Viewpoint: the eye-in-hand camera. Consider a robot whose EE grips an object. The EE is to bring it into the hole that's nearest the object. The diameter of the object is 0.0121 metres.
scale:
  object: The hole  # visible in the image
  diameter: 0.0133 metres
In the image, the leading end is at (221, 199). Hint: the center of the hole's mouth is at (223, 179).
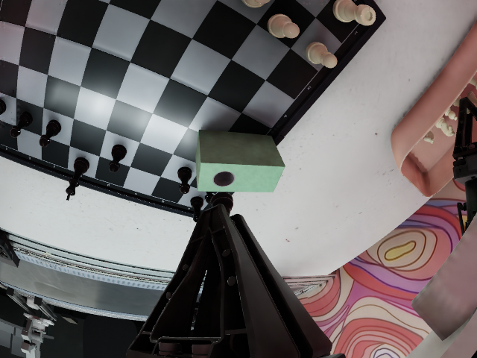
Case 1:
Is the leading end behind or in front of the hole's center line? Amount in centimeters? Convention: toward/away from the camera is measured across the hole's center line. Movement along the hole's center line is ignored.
In front, 1.0 cm
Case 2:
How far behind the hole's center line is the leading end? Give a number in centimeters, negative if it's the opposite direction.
-1.0
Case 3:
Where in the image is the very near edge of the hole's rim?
(222, 171)
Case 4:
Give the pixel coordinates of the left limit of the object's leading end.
(210, 201)
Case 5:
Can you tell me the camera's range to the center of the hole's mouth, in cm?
14.7 cm
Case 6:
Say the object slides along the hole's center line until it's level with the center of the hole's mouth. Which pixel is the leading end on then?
(217, 169)
